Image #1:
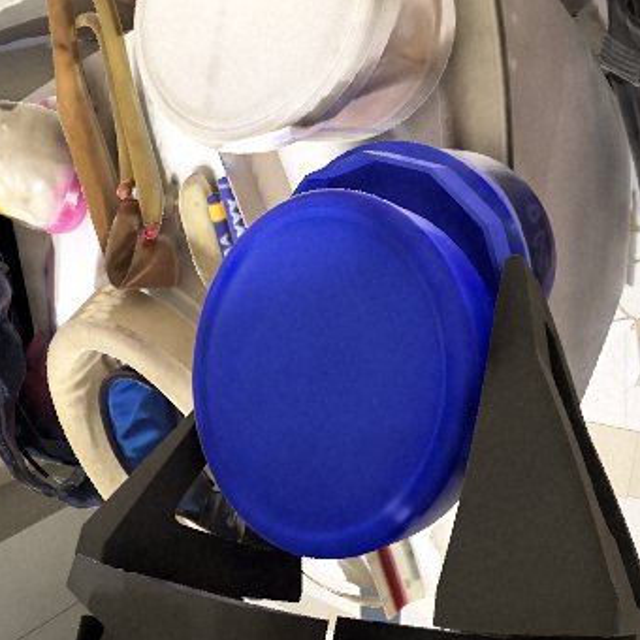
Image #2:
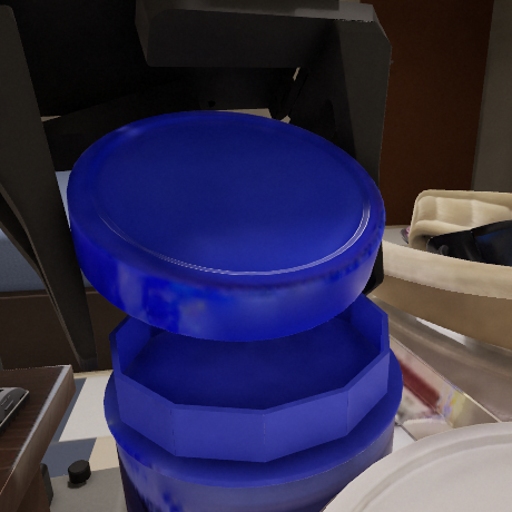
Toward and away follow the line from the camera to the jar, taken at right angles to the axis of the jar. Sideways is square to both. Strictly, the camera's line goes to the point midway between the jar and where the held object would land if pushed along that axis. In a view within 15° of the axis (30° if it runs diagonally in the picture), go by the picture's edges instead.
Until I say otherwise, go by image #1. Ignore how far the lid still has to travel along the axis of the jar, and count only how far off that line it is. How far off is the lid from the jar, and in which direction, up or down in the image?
13.6 mm down
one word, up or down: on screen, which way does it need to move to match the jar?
up
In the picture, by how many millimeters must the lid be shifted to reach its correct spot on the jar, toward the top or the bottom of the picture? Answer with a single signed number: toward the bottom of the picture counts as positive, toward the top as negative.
-13.6 mm
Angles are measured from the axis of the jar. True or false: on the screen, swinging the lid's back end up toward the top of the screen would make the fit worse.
True
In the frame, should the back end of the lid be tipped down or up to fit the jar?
down
